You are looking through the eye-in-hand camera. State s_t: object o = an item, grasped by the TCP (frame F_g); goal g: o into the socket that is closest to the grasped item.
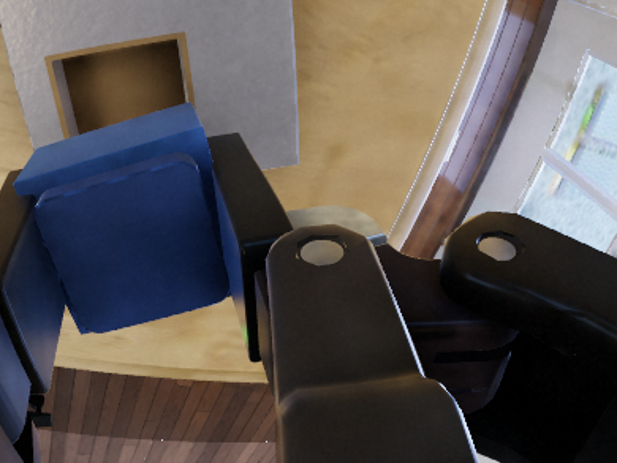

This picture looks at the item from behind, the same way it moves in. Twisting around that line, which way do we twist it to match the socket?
Clockwise.

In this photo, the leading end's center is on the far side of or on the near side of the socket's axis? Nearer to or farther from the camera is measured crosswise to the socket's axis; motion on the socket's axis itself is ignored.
far side

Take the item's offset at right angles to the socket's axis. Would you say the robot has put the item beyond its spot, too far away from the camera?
Yes

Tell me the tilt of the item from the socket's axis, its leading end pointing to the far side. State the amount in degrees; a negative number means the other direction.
9

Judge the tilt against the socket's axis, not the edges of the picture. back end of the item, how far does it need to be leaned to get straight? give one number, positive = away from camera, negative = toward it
+9°

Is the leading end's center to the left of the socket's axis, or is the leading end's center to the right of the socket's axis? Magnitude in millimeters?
2.1 mm right

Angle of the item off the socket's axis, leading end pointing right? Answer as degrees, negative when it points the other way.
1

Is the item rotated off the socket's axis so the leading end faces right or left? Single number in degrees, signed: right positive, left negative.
1

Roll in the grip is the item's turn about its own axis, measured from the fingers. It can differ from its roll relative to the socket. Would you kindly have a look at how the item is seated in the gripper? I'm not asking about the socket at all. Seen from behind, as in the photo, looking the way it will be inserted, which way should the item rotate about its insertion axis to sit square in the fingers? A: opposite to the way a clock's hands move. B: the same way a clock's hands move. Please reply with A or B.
B

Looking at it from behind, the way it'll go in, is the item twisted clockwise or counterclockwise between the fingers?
counterclockwise

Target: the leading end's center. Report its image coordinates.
(135, 197)

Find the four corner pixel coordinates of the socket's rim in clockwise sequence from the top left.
(51, 61), (179, 38), (195, 154), (78, 173)

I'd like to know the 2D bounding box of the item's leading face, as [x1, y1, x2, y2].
[34, 101, 230, 281]

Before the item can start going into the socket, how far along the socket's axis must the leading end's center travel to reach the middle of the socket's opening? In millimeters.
38.3 mm

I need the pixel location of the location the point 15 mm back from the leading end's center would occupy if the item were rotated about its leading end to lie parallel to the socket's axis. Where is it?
(137, 242)

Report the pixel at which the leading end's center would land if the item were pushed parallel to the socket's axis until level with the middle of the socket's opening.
(134, 123)
